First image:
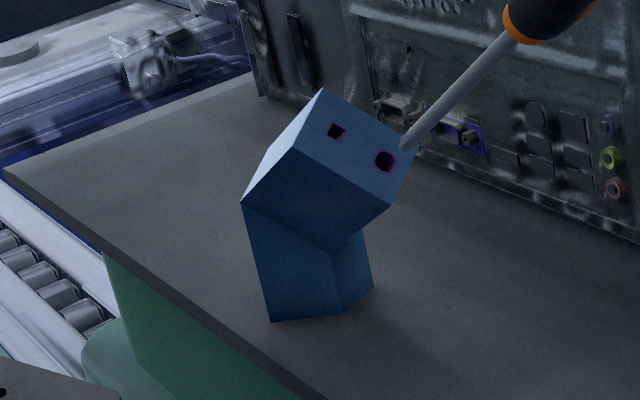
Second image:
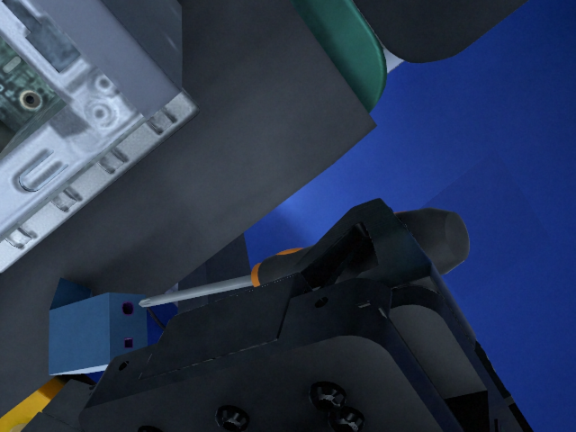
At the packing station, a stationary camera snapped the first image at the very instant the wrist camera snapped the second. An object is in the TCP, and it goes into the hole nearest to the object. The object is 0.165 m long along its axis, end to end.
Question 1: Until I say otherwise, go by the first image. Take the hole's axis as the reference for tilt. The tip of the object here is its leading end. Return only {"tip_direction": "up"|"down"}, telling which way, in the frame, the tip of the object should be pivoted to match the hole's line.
{"tip_direction": "up"}
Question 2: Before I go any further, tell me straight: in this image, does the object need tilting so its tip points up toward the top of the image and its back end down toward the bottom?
Yes
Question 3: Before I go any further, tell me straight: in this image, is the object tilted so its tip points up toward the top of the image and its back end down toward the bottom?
No
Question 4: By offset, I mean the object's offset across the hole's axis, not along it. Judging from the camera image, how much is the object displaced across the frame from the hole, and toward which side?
1 mm toward the right
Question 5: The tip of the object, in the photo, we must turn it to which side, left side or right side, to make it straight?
left
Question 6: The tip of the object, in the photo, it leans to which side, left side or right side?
right
